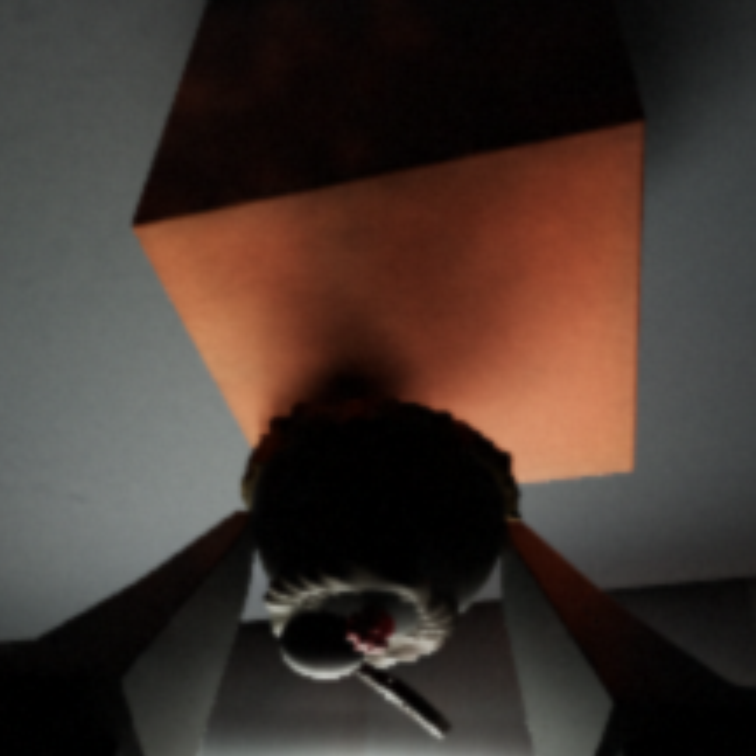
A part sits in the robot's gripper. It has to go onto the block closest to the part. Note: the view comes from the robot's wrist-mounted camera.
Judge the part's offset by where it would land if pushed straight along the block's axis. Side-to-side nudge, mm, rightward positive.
7 mm
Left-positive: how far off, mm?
7 mm
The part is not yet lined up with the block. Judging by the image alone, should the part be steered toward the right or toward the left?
Toward the right
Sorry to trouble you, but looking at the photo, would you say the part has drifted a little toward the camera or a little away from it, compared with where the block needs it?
away
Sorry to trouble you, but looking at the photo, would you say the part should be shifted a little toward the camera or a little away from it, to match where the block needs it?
toward
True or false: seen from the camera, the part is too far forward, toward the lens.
False
